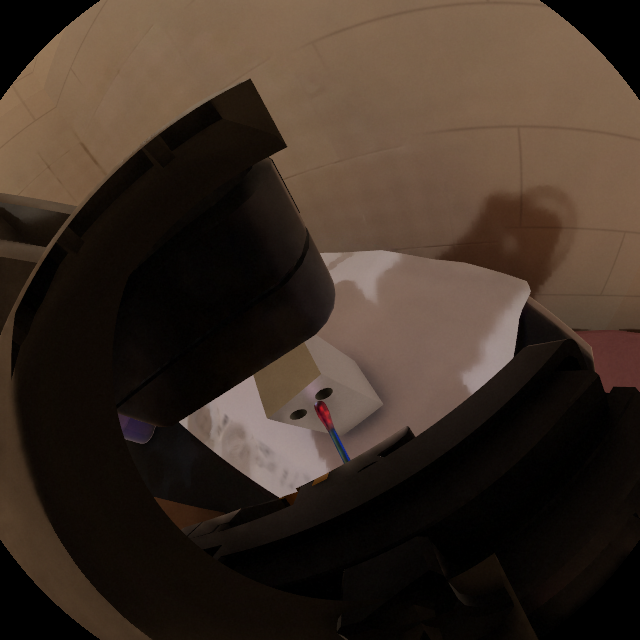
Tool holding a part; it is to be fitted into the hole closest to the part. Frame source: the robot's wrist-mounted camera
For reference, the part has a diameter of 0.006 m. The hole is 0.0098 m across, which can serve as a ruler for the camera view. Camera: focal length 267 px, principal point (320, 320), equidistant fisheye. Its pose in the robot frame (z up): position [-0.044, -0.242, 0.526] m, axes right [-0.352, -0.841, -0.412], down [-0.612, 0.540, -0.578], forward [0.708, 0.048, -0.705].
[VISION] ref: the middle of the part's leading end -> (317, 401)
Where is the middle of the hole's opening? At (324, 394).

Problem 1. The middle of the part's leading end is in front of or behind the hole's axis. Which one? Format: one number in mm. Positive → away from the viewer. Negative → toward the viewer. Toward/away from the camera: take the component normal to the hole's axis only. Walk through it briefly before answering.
Leading end at (317, 401), hole at (324, 394)
Gap along the axis ≈ 1.2 mm
Pushed straight in, it lands at (317, 400)
Its miss has a component of 2.4 px away from the viewer
Scale that way ≈ 1.0 px/mm
Offset = 2.4 / 1.0 = 2.4 mm
Final answer: +2.4
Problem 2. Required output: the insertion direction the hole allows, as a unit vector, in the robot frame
[1.00, 0.03, 0.00]
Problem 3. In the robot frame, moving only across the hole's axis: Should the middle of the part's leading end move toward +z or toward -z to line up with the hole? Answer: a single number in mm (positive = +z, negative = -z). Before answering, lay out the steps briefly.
Move to the right ≈ 4.5 mm, along [0.03, -0.98, -0.21]
Move away from the viewer ≈ -2.4 mm, along [-0.01, 0.21, -0.98]
z: 4.5 × -0.21 + -2.4 × -0.98 = 1.4 mm
Final answer: +1.4
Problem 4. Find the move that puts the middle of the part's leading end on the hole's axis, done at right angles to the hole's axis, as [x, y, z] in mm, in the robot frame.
[0.2, -4.9, 1.4]
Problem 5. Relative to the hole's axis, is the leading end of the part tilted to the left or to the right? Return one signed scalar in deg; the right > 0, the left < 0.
+1
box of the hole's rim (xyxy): [315, 387, 332, 399]
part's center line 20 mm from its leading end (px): (333, 434)
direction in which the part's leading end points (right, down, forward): [-0.37, -0.58, 0.72]
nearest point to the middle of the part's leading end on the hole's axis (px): (324, 395)
